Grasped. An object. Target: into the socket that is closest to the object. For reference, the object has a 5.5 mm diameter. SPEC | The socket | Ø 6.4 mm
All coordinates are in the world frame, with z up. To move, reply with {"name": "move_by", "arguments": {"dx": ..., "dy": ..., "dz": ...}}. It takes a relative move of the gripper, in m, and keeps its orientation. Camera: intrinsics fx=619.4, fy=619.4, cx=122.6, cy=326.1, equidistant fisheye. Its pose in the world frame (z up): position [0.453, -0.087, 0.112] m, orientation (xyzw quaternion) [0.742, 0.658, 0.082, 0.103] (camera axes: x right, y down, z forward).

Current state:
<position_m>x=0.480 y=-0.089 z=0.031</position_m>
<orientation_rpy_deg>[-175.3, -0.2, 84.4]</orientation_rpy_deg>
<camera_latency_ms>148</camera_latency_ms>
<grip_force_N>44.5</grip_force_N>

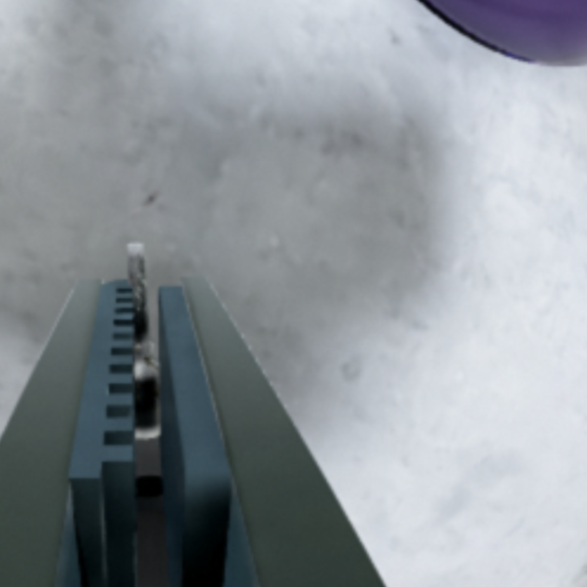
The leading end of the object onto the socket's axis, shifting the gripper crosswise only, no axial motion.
{"name": "move_by", "arguments": {"dx": 0.000, "dy": 0.000, "dz": 0.002}}
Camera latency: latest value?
148 ms
